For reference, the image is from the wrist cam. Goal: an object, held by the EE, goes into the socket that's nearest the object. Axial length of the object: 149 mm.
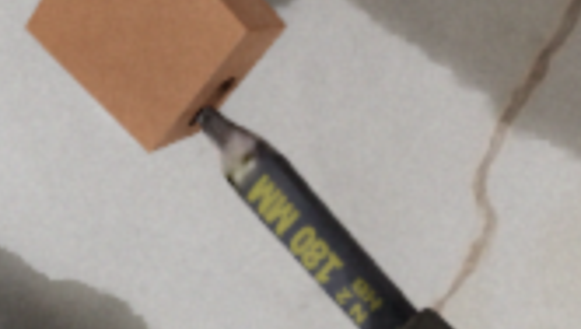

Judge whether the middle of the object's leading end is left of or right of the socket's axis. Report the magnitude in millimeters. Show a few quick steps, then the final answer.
Leading end at (203, 112), socket at (212, 101)
Gap along the axis ≈ 0.9 mm
Pushed straight in, it lands at (200, 109)
Its miss has a component of 13.6 px left
Scale that way ≈ 4.59 px/mm
Offset = 13.6 / 4.59 = 3.0 mm
=> 3.0 mm left
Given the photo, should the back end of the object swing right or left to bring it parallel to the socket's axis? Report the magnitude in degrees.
2° right
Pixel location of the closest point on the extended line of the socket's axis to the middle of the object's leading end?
(215, 104)
